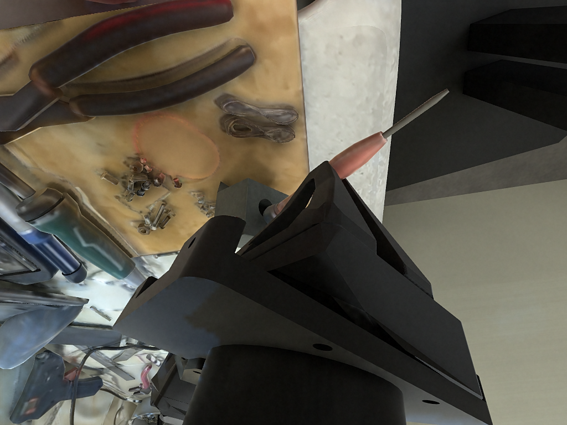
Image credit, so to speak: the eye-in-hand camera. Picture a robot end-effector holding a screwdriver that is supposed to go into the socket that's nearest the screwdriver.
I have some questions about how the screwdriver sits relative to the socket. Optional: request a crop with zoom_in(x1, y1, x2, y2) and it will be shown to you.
zoom_in(240, 180, 340, 280)
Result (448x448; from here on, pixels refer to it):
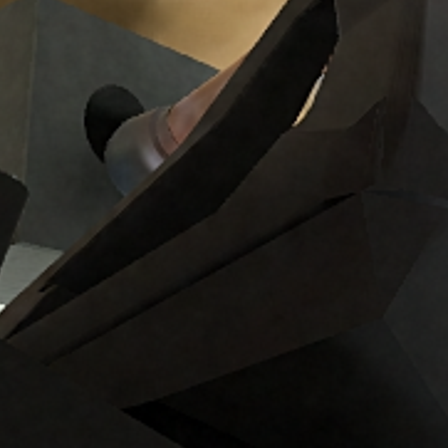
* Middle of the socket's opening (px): (118, 128)
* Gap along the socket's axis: 3.7 mm
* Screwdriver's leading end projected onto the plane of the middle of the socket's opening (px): (116, 176)
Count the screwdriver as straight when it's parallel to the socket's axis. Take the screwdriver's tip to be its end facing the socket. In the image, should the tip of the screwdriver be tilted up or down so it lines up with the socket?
up
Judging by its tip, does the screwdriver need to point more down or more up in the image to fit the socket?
up
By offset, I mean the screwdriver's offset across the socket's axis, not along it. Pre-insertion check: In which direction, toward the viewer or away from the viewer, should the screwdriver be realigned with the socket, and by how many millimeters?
Away from the viewer, 3.6 mm
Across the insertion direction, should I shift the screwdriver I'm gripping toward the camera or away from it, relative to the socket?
I should shift it away from the camera.
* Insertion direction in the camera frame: [-0.72, 0.21, 0.67]
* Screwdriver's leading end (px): (132, 172)
